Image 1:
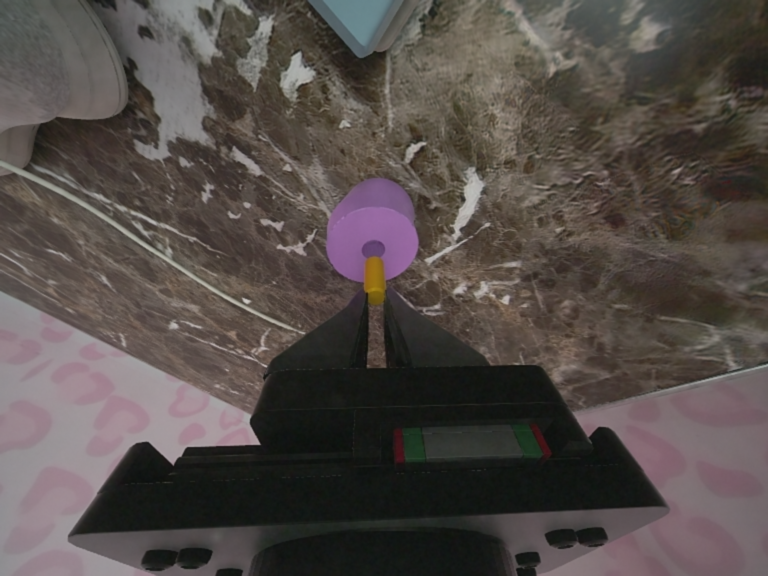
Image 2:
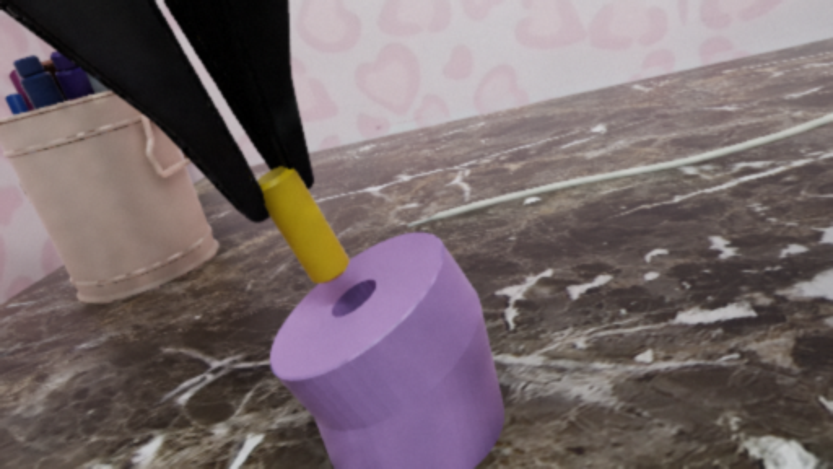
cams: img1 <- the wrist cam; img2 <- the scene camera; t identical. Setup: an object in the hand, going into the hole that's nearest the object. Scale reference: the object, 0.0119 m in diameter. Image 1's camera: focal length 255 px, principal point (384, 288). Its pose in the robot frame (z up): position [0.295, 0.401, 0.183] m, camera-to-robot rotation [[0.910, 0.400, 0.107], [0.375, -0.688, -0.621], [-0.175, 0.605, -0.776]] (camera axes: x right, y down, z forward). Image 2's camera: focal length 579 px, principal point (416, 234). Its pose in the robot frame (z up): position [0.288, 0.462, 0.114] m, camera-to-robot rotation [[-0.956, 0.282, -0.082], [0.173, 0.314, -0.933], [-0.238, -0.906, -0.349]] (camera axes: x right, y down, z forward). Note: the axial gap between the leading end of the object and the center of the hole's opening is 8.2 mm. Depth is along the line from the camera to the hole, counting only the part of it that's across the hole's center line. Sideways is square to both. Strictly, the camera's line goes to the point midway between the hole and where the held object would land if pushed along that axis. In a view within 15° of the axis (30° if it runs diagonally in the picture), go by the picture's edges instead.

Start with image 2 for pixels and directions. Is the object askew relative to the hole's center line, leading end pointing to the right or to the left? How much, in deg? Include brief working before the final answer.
Leading end at (332, 272)
30 mm back along its center line: (275, 181)
If it were straight, that would be at (264, 186)
The difference has a component of 11.5 px to the right
At about 3.93 px/mm, that's 11.5 / 3.93 = 2.9 mm
Its rear end leans asin(2.9 / 30) = 6° that way, so its leading end points to the left
=> 6° left

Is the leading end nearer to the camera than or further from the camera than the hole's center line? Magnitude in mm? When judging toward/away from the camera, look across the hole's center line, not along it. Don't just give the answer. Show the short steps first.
Image 2: leading end at (332, 272), hole at (354, 297)
Image 1: leading end at (374, 263), hole at (373, 250)
Let g be the gap along the axis, d the offset away from image 2's camera, and s the offset to the right in image 2
s ≈ -0.3 mm
In image 2 it looks 9.2 mm out along the axis: 0.93 g + 0.38 d = 9.2
In image 1 it looks 8.3 mm out along the axis: 0.6 g + 0.77 d - 0.23 s = 8.3
Solving: g = 8.1 mm, d = 4.4 mm
=> 4.4 mm further

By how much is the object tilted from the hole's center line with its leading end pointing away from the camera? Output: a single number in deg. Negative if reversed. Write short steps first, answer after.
If it were straight, the object would be seen about 71° from end-on
It's seen about 66° from end-on
Its rear end leans 71 - 66 = 5° nearer to the camera, so its leading end points further from the camera
=> +5
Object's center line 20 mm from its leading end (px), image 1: (375, 283)
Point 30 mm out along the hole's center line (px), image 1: (379, 283)
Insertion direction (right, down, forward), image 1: [-0.13, -0.70, 0.70]
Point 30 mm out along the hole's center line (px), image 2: (287, 213)
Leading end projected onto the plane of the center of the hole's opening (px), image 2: (349, 294)
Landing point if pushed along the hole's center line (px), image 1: (372, 255)
